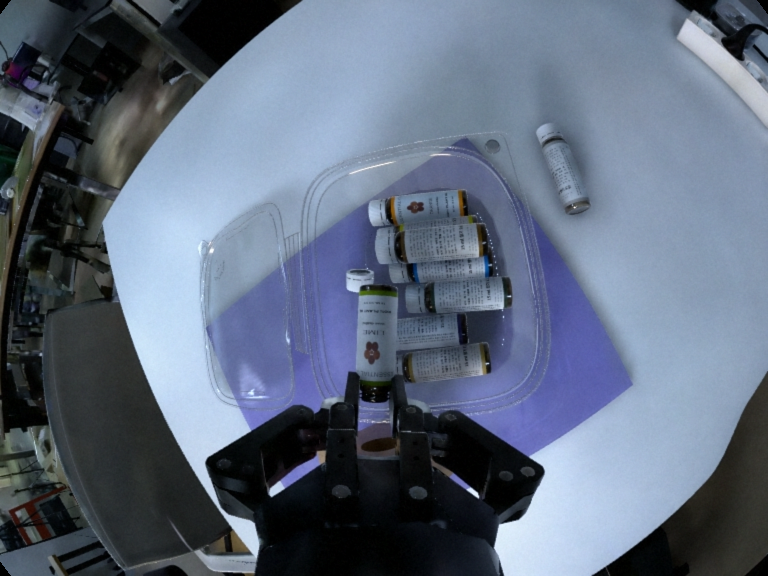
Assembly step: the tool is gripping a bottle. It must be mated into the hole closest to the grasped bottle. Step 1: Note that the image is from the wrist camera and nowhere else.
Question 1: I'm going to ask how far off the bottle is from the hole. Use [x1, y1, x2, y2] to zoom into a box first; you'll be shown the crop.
[200, 200, 500, 500]
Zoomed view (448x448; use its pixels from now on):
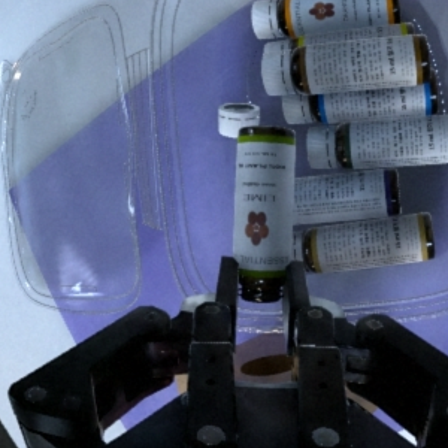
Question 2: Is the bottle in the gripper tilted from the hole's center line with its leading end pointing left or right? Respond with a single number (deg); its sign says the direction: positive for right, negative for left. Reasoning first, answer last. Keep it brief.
Leading end at (260, 298)
50 mm back along its center line: (265, 177)
If it were straight, that would be at (241, 179)
The difference has a component of 23.4 px right
At about 2.45 px/mm, that's 23.4 / 2.45 = 9.6 mm
Its back end leans asin(9.6 / 50) = 11° that way, so its leading end points left
Final answer: -11
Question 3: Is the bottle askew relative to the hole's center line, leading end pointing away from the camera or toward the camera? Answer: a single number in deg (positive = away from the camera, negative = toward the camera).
3
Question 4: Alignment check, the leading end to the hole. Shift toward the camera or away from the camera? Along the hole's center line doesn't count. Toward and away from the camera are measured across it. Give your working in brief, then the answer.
Leading end at (260, 298), hole at (271, 364)
Gap along the axis ≈ 30.6 mm
Pushed straight in, it lands at (272, 367)
Its miss has a component of 3.0 px toward the camera
Scale that way ≈ 0.73 px/mm
Offset = 3.0 / 0.73 = 4.1 mm
Final answer: Away
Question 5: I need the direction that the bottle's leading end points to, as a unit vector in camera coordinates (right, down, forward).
[-0.04, 0.99, -0.12]
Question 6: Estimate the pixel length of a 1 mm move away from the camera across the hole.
0.7
